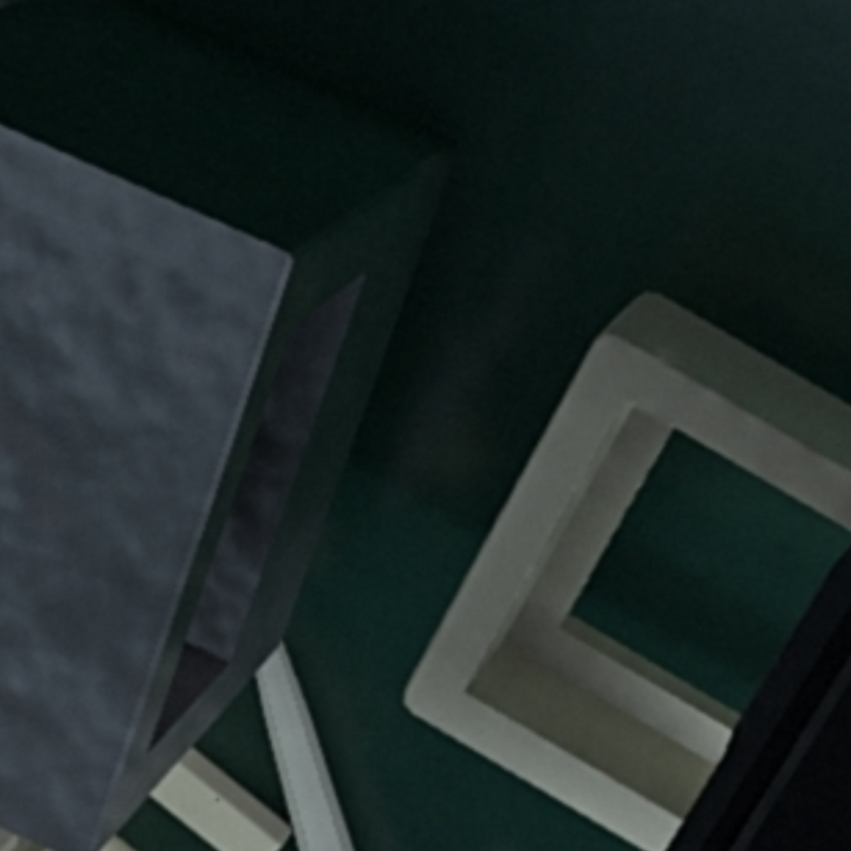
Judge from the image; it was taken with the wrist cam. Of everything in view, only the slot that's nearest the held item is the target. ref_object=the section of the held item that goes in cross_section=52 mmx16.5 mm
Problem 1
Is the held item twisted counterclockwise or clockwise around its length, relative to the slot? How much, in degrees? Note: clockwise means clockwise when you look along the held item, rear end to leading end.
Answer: Clockwise, 3°
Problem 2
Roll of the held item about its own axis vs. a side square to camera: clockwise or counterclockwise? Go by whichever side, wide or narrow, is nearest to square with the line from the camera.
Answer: Counterclockwise
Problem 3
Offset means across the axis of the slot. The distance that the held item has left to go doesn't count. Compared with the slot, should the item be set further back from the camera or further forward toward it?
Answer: Further forward
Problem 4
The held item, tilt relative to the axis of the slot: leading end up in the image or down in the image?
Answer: Up
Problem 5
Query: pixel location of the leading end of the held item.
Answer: (521, 492)
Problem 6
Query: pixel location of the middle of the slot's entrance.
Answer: (257, 511)
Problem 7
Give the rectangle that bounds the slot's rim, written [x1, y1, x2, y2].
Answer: [146, 270, 367, 755]
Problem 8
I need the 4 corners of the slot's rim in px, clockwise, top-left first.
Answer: (291, 328), (367, 270), (229, 664), (146, 755)
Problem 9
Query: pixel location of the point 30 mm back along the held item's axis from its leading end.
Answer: (749, 627)
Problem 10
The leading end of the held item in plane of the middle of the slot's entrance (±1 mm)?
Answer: No
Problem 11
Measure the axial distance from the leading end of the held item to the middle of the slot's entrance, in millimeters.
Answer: 24.5 mm
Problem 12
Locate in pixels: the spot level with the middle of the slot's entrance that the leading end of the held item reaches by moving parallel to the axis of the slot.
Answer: (323, 404)
